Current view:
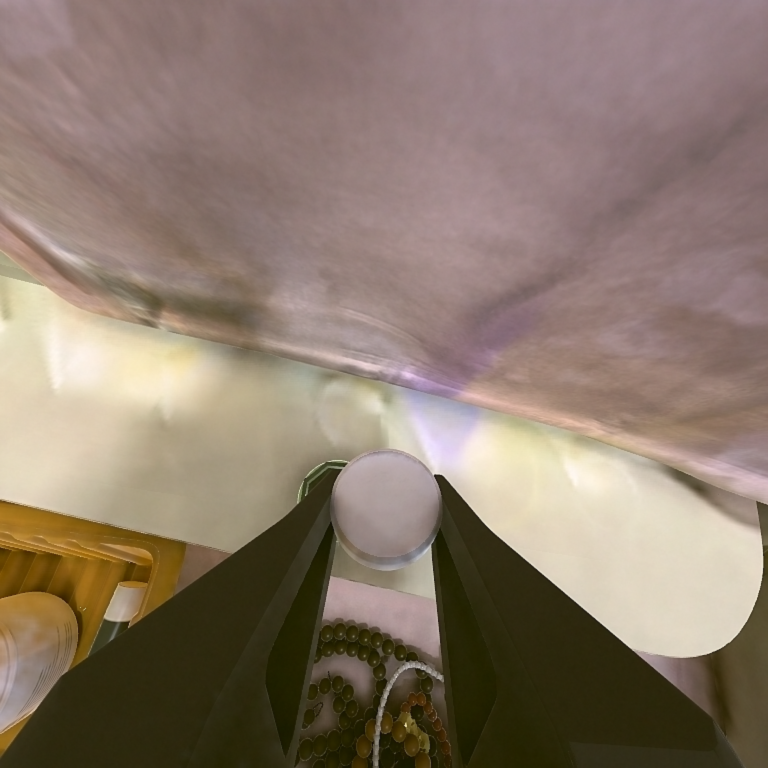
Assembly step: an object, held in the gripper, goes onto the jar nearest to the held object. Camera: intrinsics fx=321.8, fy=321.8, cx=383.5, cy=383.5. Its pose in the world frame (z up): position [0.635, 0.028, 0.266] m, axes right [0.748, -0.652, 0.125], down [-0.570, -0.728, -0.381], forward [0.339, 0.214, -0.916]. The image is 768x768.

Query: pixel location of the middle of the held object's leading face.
(385, 509)

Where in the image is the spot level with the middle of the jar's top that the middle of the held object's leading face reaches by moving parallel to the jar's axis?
(377, 510)

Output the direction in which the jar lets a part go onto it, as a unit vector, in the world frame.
[0.00, 0.00, -1.00]

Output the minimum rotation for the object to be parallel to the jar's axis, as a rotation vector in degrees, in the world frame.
[16, -7, 0]

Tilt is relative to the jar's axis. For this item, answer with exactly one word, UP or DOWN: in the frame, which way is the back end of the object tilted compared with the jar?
UP

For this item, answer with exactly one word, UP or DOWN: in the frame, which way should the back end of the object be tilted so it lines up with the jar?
DOWN

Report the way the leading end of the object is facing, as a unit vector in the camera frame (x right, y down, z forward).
[-0.03, 0.63, 0.78]

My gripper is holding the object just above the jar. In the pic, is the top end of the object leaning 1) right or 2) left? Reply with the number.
2

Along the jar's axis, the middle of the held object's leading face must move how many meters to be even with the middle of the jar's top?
Hard to tell when looking along the axis: roughly 0.010 to 0.024 m. A look from the side would settle it.

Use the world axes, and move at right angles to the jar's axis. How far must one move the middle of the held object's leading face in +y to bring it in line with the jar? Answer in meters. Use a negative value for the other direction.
0.013

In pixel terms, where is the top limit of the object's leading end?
(384, 459)

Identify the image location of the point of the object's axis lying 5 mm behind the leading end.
(386, 503)

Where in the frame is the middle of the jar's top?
(336, 497)

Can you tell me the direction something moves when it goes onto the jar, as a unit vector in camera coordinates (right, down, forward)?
[-0.12, 0.38, 0.92]

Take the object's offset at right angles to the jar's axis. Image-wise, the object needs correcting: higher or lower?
Higher
